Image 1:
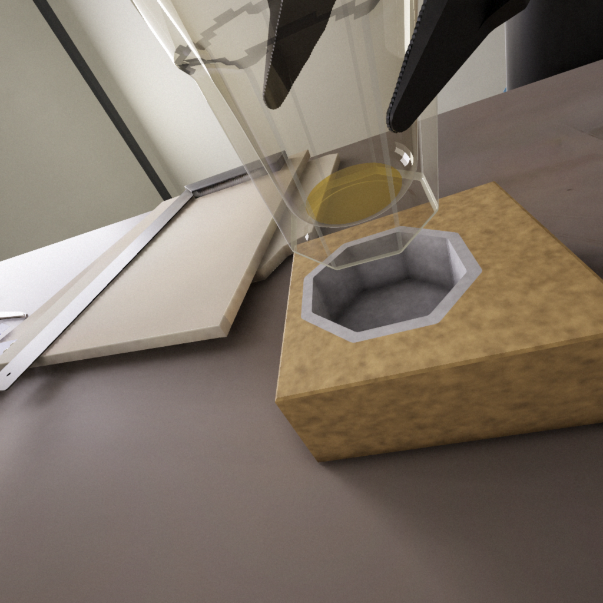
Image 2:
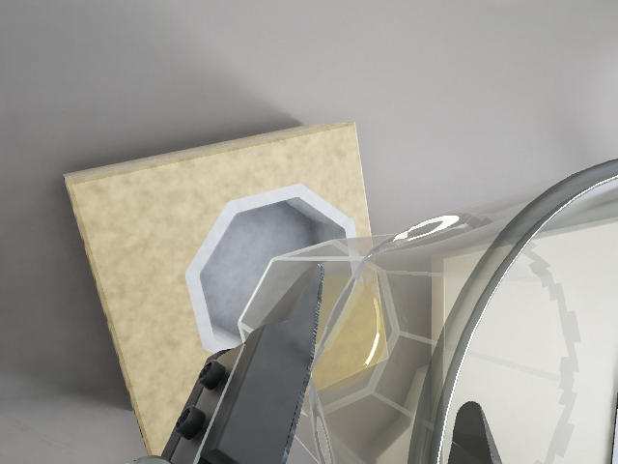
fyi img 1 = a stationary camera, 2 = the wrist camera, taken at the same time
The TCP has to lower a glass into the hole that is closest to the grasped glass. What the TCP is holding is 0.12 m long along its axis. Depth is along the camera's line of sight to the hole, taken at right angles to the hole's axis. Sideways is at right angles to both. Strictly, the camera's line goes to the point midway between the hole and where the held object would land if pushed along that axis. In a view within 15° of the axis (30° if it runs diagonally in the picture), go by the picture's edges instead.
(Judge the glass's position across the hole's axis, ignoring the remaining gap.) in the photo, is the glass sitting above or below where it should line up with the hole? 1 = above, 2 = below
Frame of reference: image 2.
2
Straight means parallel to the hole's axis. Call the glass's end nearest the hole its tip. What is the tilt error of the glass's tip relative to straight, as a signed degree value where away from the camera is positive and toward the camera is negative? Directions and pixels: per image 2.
+9.0°
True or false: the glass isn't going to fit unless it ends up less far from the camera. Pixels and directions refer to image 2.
True
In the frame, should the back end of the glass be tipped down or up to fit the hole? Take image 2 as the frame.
down
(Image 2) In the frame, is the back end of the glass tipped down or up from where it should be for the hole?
up
